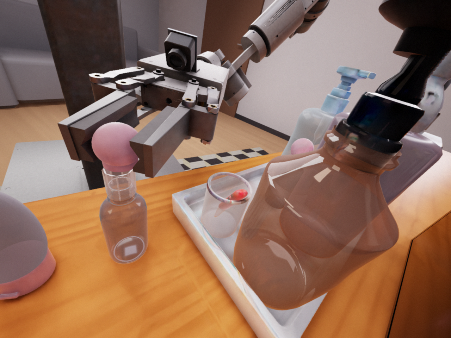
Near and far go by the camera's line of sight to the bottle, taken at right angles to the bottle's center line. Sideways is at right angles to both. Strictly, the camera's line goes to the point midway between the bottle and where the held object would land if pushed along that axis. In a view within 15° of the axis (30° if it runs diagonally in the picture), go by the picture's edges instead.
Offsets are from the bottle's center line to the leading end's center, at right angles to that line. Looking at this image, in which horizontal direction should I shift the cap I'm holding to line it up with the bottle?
To the left.
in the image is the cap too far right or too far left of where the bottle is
too far right
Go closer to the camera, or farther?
Farther.
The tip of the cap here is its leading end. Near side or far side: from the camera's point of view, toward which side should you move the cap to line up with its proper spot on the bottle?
Far side
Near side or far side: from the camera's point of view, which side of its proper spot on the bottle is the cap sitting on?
Near side
